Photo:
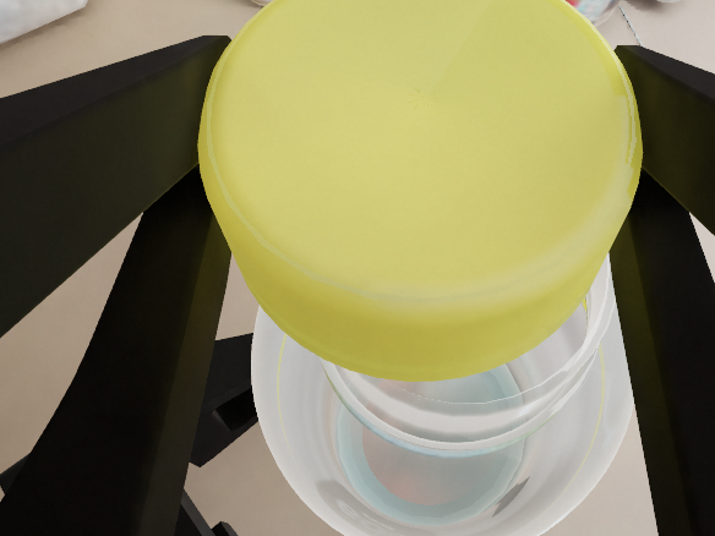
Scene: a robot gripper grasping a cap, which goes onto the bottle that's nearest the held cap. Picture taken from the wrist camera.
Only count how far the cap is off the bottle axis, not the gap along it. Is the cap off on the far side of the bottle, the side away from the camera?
Yes
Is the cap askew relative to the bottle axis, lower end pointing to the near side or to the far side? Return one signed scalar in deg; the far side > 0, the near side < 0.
-8
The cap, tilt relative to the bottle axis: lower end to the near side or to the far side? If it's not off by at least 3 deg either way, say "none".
near side
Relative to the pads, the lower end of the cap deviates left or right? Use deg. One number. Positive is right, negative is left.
0
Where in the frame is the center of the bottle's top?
x=466, y=253
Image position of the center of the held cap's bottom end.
x=424, y=197
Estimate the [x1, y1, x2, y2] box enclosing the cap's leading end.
[231, 53, 607, 384]
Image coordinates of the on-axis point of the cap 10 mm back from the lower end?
x=425, y=148
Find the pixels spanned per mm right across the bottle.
8.4
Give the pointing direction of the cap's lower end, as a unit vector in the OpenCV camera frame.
[-0.09, 0.55, 0.83]
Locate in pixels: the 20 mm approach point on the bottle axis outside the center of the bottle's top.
x=477, y=192
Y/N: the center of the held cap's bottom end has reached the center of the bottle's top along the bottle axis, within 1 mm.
no
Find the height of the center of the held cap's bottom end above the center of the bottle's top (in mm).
7.4
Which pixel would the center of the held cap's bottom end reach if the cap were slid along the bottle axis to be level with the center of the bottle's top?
x=424, y=219
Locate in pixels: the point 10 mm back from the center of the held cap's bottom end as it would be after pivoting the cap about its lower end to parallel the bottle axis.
x=424, y=161
